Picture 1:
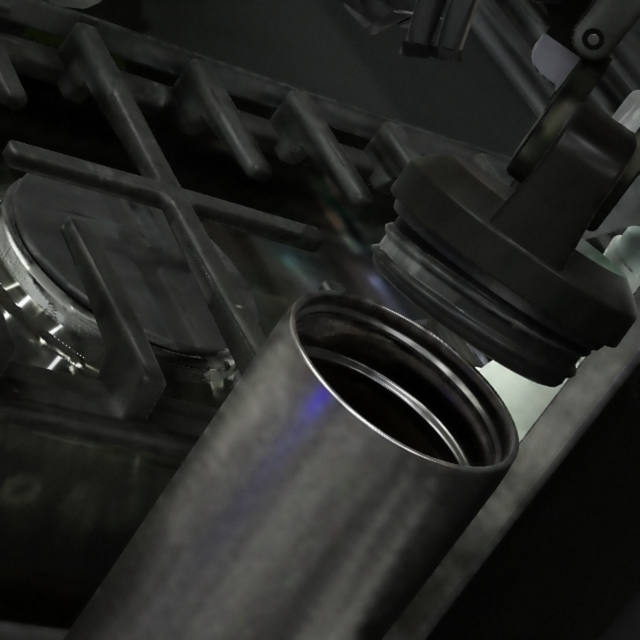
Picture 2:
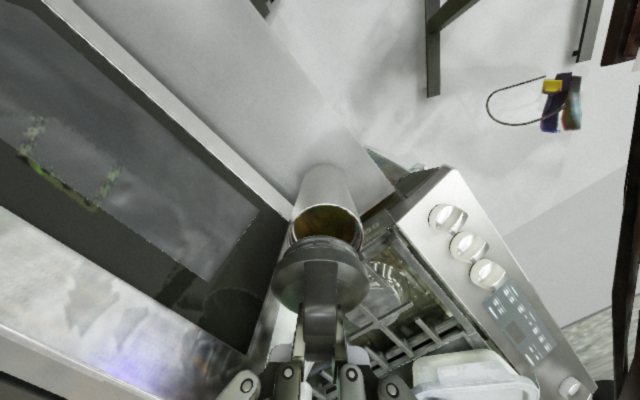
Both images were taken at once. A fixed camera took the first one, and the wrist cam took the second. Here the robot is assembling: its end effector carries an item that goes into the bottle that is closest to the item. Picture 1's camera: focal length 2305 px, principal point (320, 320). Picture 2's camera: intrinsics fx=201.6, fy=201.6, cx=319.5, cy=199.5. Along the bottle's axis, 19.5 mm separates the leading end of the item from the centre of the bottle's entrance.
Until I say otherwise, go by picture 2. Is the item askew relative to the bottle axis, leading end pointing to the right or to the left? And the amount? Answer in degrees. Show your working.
Leading end at (320, 258)
50 mm back along its center line: (319, 319)
If it were straight, that would be at (320, 307)
The difference has a component of 1.0 px to the left
At about 1.51 px/mm, that's 1.0 / 1.51 = 0.7 mm
Its tail end leans asin(0.7 / 50) = 1° that way, so its leading end points to the right
Answer: right, 1°
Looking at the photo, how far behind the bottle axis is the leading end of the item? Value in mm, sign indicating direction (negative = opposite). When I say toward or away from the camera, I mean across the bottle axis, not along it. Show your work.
Picture 2: leading end at (320, 258), bottle at (325, 239)
Picture 1: leading end at (462, 324), bottle at (405, 378)
Let g be the gap along the axis, d the offset away from picture 2's camera, and s the offset to the right in picture 2
s ≈ -4.6 mm
In picture 2 it looks 16.8 mm out along the axis: 0.53 g + 0.85 d + 0.02 s = 16.8
In picture 1 it looks 21.1 mm out along the axis: 0.91 g + 0.41 d - 0.03 s = 21.1
Solving: g = 19.6 mm, d = 7.7 mm
Answer: 7.7
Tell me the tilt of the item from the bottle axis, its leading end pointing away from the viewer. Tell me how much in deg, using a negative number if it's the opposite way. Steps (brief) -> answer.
If it were straight, the item would be seen about 37° from end-on
It's seen about 53° from end-on
Its tail end leans 53 - 37 = 16° away from the viewer, so its leading end points toward the viewer
Answer: -16
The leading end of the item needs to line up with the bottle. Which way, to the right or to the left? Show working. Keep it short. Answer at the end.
Leading end at (320, 258), bottle at (325, 239)
Gap along the axis ≈ 19.5 mm
Pushed straight in, it lands at (320, 246)
Its miss has a component of 4.8 px to the left
Scale that way ≈ 1.04 px/mm
Offset = 4.8 / 1.04 = 4.6 mm
Answer: right
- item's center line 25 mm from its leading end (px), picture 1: (515, 249)
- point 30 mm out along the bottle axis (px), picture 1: (464, 296)
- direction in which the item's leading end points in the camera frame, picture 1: [-0.56, 0.81, 0.15]
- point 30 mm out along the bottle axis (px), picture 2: (326, 259)
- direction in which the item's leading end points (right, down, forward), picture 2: [0.01, -0.59, 0.80]
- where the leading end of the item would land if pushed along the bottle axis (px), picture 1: (424, 377)
